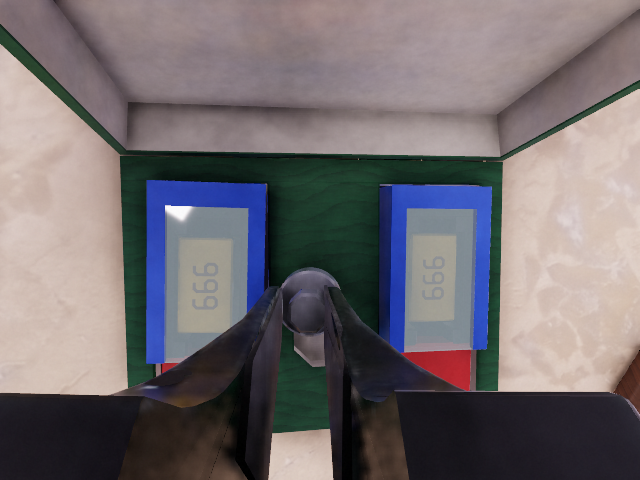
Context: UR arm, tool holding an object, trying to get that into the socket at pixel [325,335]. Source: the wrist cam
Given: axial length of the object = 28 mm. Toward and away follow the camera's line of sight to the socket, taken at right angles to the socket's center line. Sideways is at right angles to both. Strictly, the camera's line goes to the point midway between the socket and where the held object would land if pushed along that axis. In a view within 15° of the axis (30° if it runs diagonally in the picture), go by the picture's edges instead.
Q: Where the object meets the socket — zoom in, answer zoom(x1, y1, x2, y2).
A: zoom(220, 150, 480, 410)
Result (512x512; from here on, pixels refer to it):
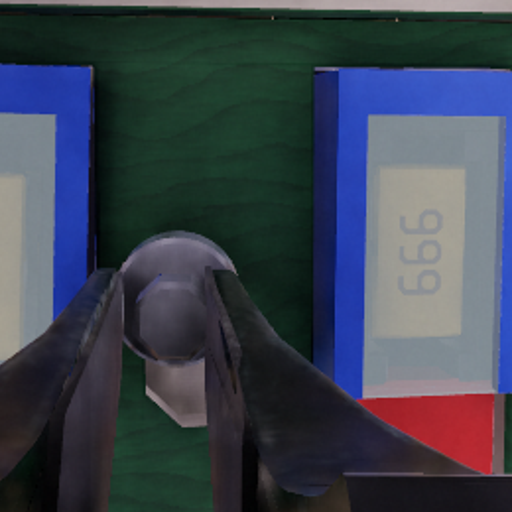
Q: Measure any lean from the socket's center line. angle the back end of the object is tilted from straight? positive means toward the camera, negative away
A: +4.2°
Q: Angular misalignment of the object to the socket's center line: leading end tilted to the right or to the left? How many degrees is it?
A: 7.2° right
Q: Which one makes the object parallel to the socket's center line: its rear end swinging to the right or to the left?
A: Right
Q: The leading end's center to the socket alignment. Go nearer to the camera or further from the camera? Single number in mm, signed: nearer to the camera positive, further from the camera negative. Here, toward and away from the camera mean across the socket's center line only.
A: -21.9
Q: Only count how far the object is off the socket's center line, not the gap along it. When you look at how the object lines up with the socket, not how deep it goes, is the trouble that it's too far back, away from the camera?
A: No
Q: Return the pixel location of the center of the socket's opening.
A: (207, 366)
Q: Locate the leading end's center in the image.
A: (178, 291)
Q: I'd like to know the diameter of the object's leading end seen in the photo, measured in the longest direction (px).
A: 122
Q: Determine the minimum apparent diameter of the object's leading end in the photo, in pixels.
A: 120
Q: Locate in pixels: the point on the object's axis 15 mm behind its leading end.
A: (176, 306)
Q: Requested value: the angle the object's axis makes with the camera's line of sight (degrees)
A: 11.4
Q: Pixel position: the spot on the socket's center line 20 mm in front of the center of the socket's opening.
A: (223, 394)
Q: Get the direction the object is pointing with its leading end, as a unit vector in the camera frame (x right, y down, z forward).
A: [0.00, -0.05, 1.00]
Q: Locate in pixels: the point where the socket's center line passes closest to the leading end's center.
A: (217, 383)
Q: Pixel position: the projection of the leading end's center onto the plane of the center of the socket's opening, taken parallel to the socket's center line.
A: (171, 280)
